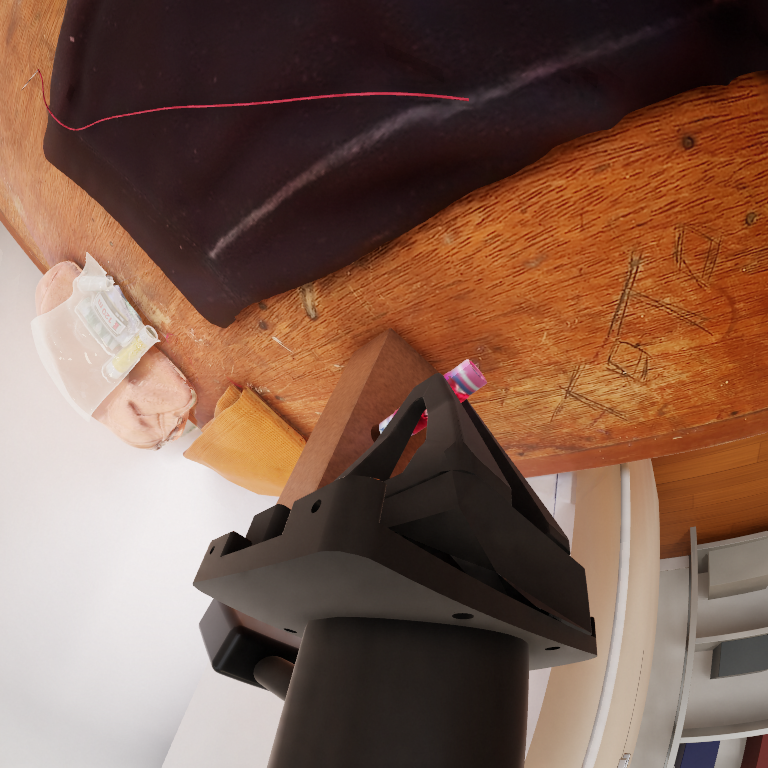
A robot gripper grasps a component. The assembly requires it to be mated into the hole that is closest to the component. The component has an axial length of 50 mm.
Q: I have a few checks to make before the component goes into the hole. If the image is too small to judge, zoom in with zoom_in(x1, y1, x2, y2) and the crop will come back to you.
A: zoom_in(350, 350, 480, 480)
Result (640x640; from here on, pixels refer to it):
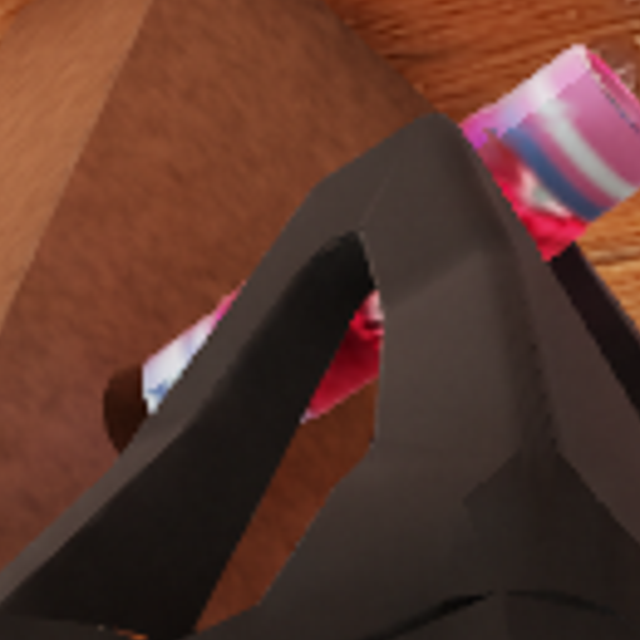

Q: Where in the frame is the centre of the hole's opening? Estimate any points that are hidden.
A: (167,430)

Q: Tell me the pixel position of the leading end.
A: (188,415)

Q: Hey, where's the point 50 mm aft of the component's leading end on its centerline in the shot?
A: (629,101)

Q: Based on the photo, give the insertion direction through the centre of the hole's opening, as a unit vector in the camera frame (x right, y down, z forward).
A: [-0.63, 0.33, 0.71]

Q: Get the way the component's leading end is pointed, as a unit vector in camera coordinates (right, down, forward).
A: [-0.70, 0.56, 0.44]

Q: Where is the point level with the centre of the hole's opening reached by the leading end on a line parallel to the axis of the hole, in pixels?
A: (160,425)

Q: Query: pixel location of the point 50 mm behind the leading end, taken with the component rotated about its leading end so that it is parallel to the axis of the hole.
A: (624,251)

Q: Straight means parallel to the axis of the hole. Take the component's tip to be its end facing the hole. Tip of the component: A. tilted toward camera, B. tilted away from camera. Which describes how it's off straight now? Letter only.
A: A

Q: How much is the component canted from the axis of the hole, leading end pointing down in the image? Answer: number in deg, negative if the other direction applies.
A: 13

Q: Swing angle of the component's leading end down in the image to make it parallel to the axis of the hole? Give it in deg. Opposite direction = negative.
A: -13

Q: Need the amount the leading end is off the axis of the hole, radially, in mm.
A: 0.8 mm
